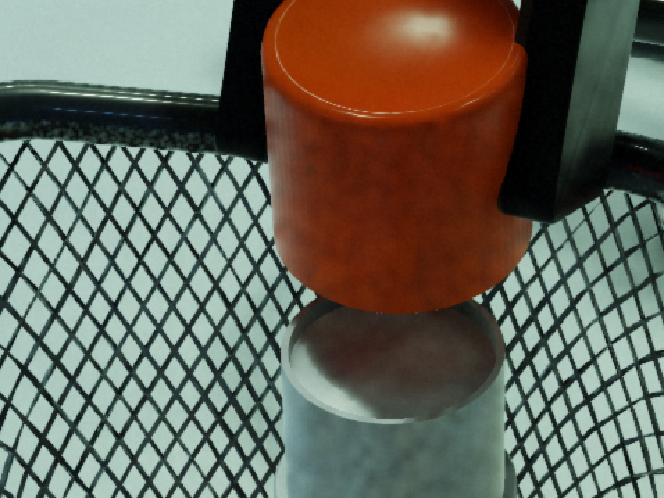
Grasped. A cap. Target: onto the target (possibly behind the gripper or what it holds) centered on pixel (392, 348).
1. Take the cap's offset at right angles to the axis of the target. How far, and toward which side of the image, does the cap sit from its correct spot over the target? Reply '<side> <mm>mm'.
right 1.2mm

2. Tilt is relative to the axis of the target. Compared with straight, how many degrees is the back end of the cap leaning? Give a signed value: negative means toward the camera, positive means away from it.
-3.6°

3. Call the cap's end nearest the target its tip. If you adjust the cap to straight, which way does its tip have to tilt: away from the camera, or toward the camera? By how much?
Toward the camera, 3.6 degrees

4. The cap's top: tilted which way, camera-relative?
Toward the camera.

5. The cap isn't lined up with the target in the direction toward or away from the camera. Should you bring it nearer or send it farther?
Nearer

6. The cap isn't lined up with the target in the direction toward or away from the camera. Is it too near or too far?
Too far
